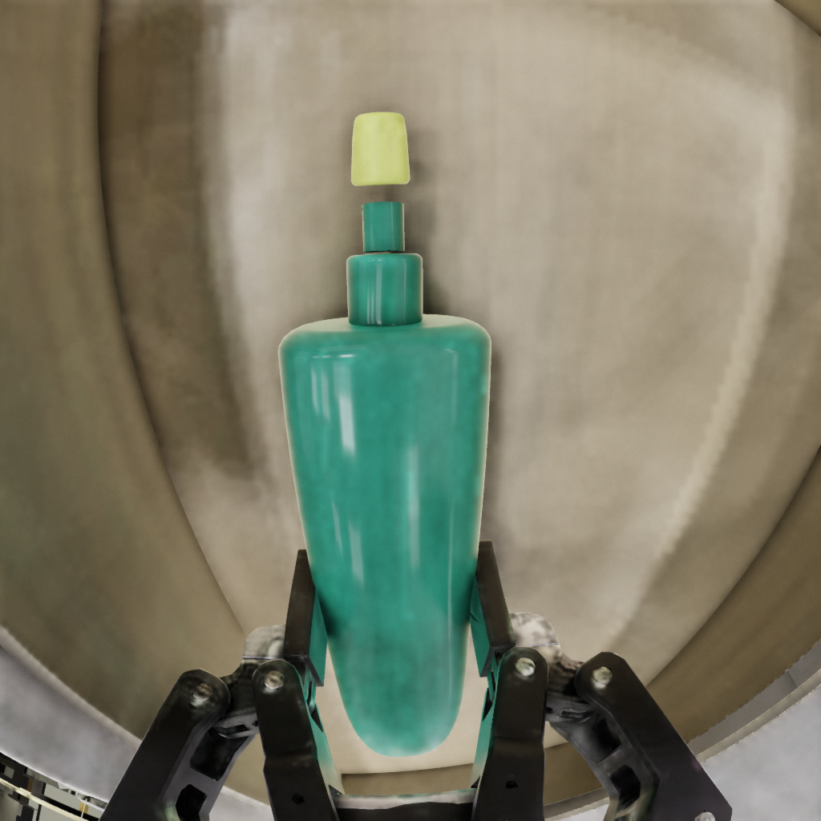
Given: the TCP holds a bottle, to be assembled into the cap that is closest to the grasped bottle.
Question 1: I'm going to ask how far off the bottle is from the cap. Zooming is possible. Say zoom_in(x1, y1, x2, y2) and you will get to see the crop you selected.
zoom_in(320, 160, 470, 310)
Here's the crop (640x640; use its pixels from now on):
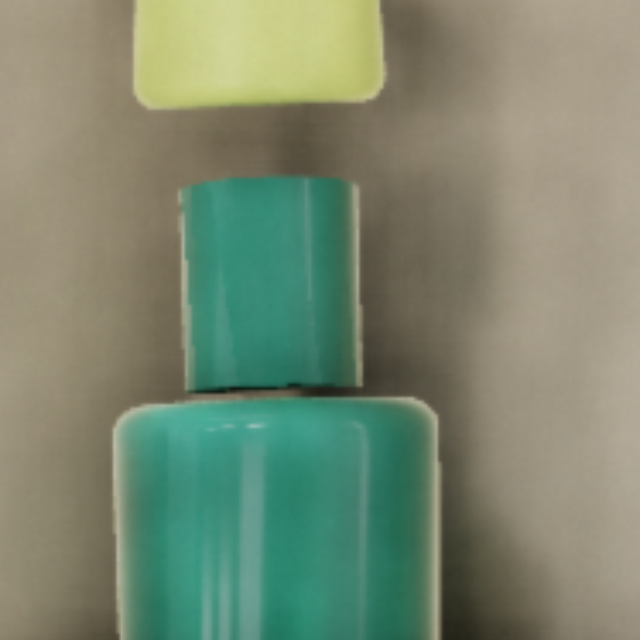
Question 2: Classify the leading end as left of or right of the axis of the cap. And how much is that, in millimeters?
0.3 mm right
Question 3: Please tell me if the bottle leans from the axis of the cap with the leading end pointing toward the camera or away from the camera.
away
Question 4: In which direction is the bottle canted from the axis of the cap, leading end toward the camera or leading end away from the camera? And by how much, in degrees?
10.6° away
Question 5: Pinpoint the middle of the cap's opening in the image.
(260, 103)
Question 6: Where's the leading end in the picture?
(268, 188)
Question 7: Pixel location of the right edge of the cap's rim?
(363, 100)
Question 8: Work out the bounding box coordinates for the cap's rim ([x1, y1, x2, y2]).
[157, 100, 361, 107]
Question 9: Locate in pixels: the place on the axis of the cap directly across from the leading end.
(262, 190)
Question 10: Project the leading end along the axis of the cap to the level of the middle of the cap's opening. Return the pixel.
(266, 102)
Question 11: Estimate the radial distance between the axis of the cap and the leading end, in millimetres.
1.8
